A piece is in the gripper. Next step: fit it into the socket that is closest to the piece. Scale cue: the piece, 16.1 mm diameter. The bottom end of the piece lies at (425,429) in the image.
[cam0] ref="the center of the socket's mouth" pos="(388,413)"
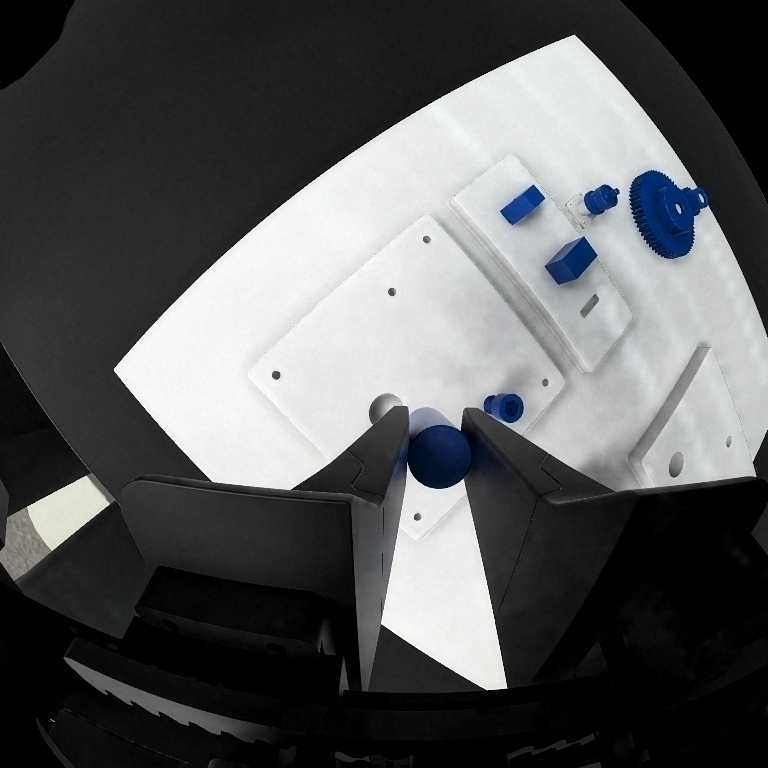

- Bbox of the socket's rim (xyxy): [369, 393, 408, 432]
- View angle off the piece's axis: 9 degrees
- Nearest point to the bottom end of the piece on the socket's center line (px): (405,422)
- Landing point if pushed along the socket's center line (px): (406,418)
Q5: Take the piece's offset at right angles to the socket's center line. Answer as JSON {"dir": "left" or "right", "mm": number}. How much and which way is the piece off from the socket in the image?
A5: {"dir": "right", "mm": 7.7}
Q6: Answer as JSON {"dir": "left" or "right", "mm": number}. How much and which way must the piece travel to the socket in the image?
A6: {"dir": "left", "mm": 7.7}
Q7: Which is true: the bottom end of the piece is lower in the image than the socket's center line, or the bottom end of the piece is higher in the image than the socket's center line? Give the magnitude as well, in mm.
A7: Lower, 2.6 mm
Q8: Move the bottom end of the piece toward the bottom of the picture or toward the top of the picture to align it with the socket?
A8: Up
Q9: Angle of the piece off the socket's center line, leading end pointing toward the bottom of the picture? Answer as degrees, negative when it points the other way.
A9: 1
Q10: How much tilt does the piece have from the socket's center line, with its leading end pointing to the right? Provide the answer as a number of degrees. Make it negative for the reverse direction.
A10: 12
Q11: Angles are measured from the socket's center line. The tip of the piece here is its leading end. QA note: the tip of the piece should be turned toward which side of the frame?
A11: Left
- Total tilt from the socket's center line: 12 degrees
